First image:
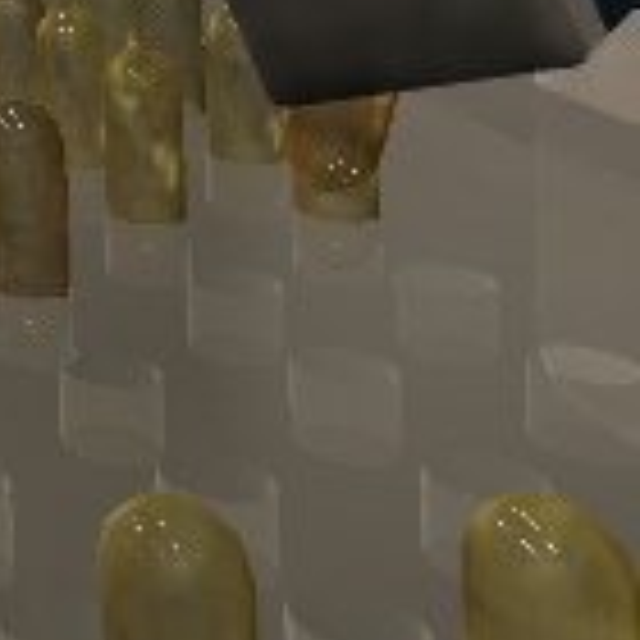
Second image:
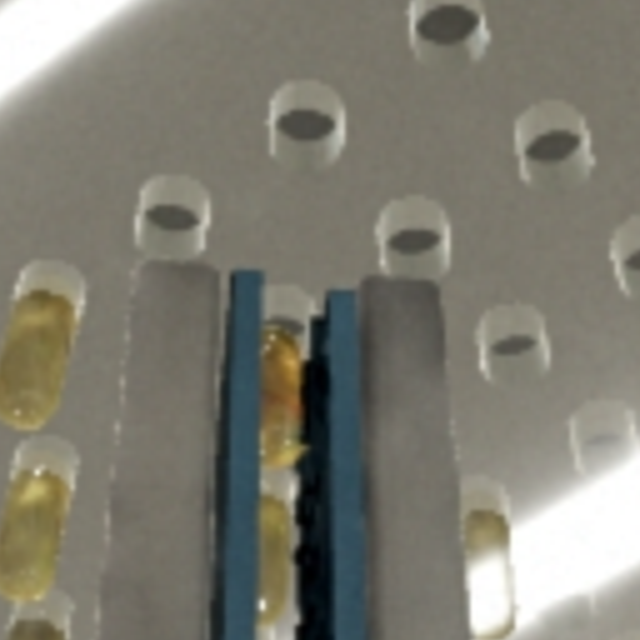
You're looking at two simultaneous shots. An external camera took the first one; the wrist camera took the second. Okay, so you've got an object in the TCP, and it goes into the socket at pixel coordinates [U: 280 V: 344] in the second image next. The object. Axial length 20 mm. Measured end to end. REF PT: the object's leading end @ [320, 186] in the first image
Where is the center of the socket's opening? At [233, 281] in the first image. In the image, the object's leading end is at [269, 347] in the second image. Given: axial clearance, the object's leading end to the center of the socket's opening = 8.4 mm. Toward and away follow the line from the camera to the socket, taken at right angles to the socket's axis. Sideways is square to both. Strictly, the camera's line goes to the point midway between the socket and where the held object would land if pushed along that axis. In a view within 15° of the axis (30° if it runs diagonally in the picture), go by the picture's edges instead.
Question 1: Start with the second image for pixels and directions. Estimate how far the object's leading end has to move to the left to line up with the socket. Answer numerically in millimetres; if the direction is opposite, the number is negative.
-1.0
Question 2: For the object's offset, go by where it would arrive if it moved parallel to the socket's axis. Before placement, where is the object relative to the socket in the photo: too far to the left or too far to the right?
It's too far to the left.
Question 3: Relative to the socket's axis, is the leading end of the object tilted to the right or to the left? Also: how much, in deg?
Left, 2°
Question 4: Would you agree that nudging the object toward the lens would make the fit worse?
Yes
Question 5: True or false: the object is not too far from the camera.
True
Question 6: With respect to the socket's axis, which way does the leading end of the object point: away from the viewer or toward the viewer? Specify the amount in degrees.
Away, 14°
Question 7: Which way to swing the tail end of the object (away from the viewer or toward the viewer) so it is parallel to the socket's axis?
Away
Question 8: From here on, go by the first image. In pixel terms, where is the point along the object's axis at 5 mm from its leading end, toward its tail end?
[336, 126]
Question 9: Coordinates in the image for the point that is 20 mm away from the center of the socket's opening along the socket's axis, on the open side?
[225, 26]
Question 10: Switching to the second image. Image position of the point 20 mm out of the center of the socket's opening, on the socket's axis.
[273, 487]
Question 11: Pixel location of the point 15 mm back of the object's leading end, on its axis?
[270, 421]
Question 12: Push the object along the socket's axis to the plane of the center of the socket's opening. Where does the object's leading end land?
[272, 292]
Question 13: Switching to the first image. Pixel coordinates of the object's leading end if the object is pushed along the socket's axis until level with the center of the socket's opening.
[324, 296]
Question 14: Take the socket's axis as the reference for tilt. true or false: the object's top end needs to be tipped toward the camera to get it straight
false
